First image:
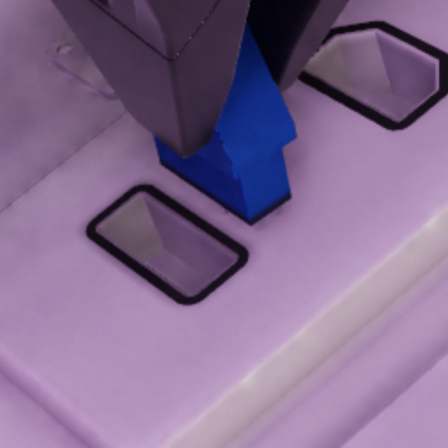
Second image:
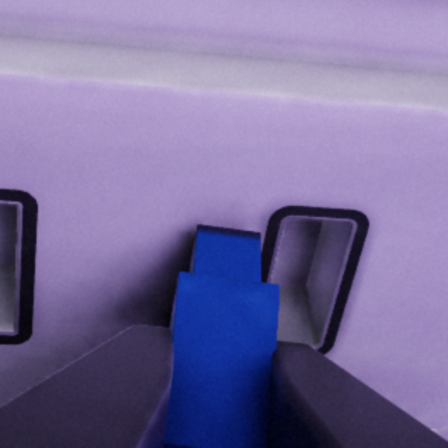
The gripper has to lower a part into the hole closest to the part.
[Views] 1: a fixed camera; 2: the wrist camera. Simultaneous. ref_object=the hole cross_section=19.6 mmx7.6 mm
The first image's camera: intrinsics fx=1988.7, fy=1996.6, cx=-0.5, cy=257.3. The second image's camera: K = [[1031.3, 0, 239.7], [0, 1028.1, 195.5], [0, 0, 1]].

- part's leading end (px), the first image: (224, 180)
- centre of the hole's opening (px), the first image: (165, 242)
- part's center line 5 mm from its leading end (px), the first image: (217, 150)
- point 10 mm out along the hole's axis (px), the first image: (142, 187)
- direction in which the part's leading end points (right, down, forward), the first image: [0.25, 0.72, 0.65]
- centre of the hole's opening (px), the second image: (302, 286)
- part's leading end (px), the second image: (216, 292)
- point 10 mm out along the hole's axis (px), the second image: (315, 351)
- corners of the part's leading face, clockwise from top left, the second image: (197, 223), (261, 232), (233, 355), (175, 348)
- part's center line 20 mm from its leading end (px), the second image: (209, 435)
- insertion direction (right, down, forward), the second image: [-0.09, -0.62, 0.78]
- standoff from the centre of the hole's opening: 3 mm
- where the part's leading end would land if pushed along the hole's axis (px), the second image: (214, 274)
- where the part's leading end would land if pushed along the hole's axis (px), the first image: (230, 196)
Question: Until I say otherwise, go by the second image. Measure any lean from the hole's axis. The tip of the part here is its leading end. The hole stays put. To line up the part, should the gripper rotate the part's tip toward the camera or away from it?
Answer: Rotate the tip 2.6° toward the camera.
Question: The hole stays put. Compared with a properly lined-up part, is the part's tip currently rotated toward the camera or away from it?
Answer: The tip is rotated 2.6° away from the camera.
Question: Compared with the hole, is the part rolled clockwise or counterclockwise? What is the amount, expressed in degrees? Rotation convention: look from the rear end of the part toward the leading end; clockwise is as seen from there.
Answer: clockwise, 0.3°
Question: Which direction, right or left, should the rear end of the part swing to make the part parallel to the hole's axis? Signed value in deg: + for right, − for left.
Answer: 5.6
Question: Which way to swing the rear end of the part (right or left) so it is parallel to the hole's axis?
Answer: right
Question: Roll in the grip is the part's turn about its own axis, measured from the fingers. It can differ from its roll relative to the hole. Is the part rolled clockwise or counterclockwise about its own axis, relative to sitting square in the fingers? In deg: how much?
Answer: clockwise, 1.3°
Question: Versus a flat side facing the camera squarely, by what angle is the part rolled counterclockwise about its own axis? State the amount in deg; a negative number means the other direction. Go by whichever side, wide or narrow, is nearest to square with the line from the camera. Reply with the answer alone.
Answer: -6.4
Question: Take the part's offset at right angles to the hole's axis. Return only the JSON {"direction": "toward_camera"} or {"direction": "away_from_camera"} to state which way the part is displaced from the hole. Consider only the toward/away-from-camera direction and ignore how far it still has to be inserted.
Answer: {"direction": "toward_camera"}
